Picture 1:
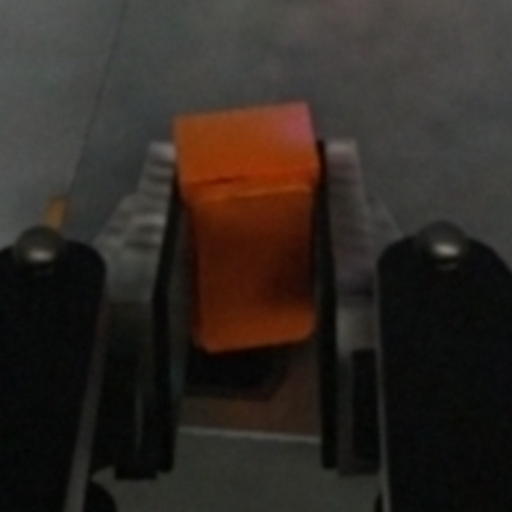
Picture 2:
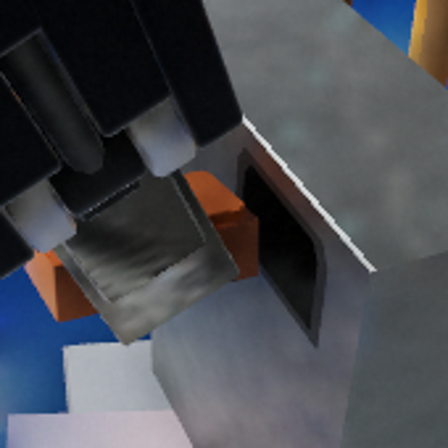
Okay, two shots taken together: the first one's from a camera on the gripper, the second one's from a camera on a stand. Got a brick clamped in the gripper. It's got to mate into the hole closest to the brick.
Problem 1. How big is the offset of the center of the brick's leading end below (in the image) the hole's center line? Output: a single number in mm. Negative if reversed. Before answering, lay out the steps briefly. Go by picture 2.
Leading end at [234, 218], hole at [276, 241]
Gap along the axis ≈ 2.9 mm
Pushed straight in, it lands at [251, 213]
Its miss has a component of 34.5 px toward the top of the picture
Scale that way ≈ 6.76 px/mm
Offset = 34.5 / 6.76 = 5.1 mm
Answer: -5.1
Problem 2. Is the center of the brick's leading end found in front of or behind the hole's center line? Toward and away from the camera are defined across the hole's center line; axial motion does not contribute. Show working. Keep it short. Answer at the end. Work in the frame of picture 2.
Picture 2: leading end at [234, 218], hole at [276, 241]
Picture 1: leading end at [251, 312], hole at [194, 327]
Let g be the gap along the axis, d the offset away from picture 2's camera, and s the offset downward in picture 2
s ≈ -5.1 mm
In picture 2 it looks 4.8 mm out along the axis: 0.92 g + 0.38 d + 0.01 s = 4.8
In picture 1 it looks 7.5 mm across the axis (right is positive): 0.8 d - 0.6 s = 7.5
Solving: g = 3.0 mm, d = 5.6 mm
Answer: behind
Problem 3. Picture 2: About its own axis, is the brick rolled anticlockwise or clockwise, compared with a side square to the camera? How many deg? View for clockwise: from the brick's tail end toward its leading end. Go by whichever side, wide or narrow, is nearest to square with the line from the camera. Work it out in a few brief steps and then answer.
Across its leading end, its midline runs from [233, 185] to [234, 250]
Square to the camera, that would run from [224, 181] to [244, 254]
So it's rolled about 33° clockwise
Answer: clockwise, 33 degrees
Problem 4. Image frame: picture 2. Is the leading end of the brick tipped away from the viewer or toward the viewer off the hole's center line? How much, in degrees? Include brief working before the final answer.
If it were straight, the brick would be seen about 69° from end-on
It's seen about 66° from end-on
Its tail end leans 69 - 66 = 3° toward the viewer, so its leading end points away from the viewer
Answer: away, 3 degrees
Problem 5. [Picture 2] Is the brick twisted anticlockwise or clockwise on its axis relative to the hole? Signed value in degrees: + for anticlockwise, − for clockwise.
14
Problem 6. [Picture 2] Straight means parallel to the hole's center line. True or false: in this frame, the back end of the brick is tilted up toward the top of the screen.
True
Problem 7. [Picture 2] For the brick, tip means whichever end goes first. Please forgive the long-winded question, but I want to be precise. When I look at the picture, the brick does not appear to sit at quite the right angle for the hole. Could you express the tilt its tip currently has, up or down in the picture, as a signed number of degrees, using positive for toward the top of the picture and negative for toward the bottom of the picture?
-3°
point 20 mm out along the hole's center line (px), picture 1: [188, 221]
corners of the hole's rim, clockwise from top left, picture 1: [126, 271], [280, 282], [267, 389], [101, 377]
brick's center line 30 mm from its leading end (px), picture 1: [246, 157]
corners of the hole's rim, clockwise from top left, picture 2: [245, 157], [319, 249], [309, 330], [240, 235]
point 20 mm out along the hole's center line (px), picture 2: [149, 277]
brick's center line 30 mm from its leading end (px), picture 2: [48, 260]
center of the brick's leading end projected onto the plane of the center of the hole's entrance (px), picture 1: [252, 327]
